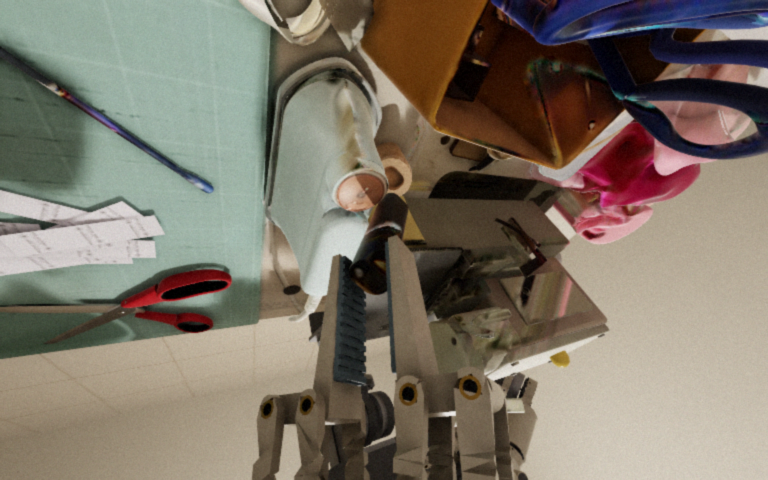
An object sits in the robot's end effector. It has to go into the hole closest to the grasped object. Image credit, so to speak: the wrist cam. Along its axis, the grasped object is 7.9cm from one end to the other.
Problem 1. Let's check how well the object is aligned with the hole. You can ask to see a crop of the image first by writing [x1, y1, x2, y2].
[300, 140, 440, 280]
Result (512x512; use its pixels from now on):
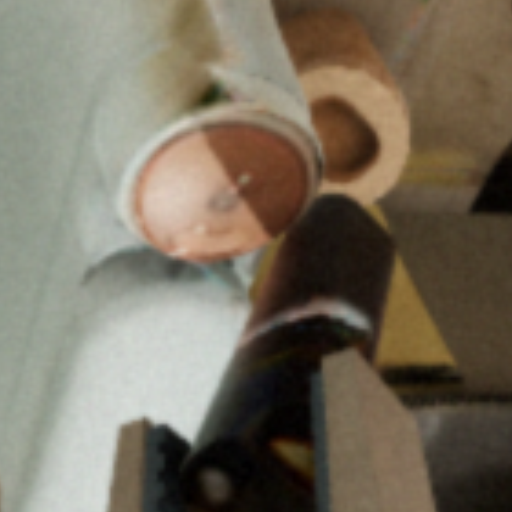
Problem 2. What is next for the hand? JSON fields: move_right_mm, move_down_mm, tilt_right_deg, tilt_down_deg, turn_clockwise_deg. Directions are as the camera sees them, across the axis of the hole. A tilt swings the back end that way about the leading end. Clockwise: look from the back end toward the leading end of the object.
{"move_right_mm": -6.7, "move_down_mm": -1.6, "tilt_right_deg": 4, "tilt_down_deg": -8, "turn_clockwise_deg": 0}
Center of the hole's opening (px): (335, 140)
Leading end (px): (343, 241)
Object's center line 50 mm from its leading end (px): (297, 385)
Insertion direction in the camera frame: [0.09, -0.41, 0.91]
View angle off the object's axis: 26.4 degrees
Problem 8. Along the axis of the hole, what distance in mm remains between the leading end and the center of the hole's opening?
Hard to tell from nearly end-on: about 65 to 94 mm. A side view would help.
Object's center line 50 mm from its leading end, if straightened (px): (322, 346)
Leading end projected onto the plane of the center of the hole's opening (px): (361, 147)
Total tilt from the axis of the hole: 8.9 degrees
